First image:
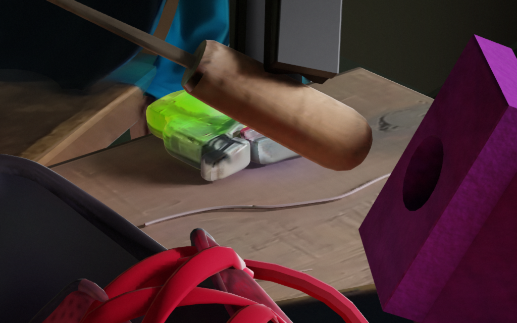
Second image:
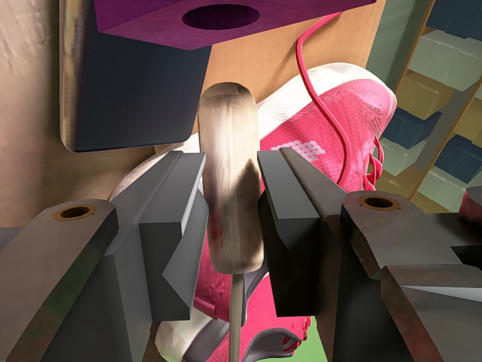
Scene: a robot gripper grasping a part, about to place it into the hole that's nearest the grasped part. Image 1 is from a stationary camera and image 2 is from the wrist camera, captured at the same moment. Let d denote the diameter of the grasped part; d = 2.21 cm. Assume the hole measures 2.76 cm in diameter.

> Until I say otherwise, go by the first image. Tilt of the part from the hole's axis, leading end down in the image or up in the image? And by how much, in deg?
down, 7.9 deg

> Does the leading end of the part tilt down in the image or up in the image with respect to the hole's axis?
down

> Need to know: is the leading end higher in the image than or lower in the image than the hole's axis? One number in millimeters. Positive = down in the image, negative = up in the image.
-0.4

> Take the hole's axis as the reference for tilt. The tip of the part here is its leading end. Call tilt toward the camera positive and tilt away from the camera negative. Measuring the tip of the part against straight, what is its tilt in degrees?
+4.1°

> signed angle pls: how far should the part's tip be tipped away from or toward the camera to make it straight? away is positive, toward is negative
+4.1°
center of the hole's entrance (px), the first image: [422, 172]
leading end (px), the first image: [365, 151]
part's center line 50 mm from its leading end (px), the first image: [239, 86]
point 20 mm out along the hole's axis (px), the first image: [372, 155]
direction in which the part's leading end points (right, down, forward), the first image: [0.86, 0.44, 0.25]
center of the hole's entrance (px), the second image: [221, 18]
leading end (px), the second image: [225, 84]
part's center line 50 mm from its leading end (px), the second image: [234, 220]
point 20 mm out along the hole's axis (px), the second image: [225, 77]
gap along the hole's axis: 22.7 mm
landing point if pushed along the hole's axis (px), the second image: [221, 18]
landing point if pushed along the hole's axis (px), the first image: [422, 171]
